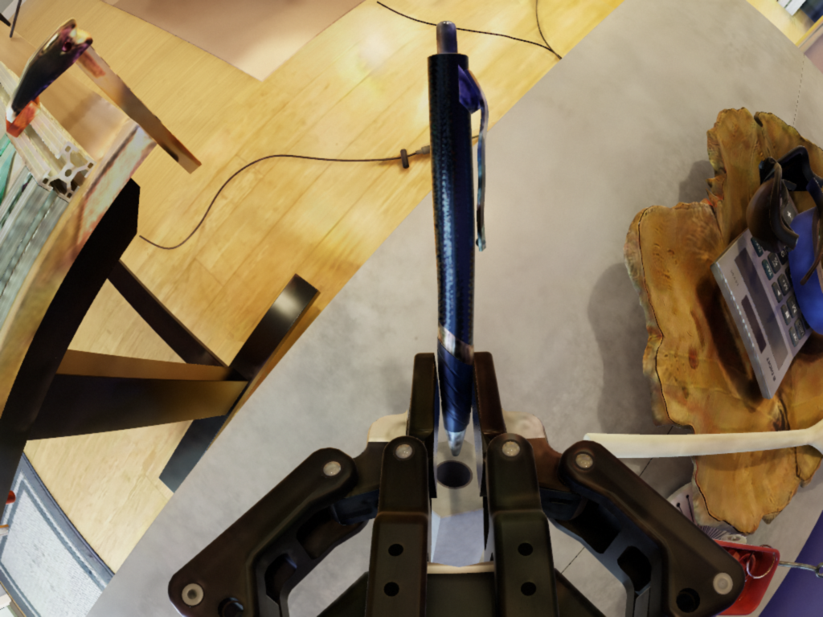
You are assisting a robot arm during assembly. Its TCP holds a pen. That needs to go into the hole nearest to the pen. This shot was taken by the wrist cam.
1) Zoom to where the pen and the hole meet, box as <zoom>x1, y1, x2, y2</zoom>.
<zoom>350, 350, 520, 520</zoom>
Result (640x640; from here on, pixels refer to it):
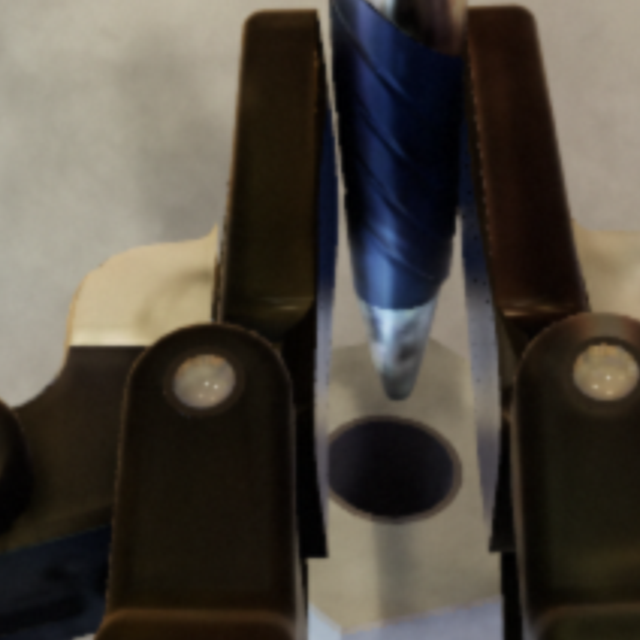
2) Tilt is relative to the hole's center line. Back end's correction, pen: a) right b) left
a
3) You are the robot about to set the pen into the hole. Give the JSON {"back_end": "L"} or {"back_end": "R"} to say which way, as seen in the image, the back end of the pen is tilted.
{"back_end": "L"}
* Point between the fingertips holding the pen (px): x=394, y=84
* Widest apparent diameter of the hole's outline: 133 px
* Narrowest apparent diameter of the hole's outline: 95 px
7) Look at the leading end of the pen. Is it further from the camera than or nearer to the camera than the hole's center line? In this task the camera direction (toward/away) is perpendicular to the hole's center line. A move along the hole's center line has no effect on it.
Further
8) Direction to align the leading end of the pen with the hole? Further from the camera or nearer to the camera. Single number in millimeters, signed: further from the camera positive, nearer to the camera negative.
-7.0
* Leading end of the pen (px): x=397, y=391
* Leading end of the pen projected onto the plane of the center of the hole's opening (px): x=393, y=418
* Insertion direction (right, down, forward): [-0.05, 0.91, 0.42]
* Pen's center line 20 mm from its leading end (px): x=399, y=241
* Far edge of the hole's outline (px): x=396, y=421
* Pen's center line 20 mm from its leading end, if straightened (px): x=422, y=241
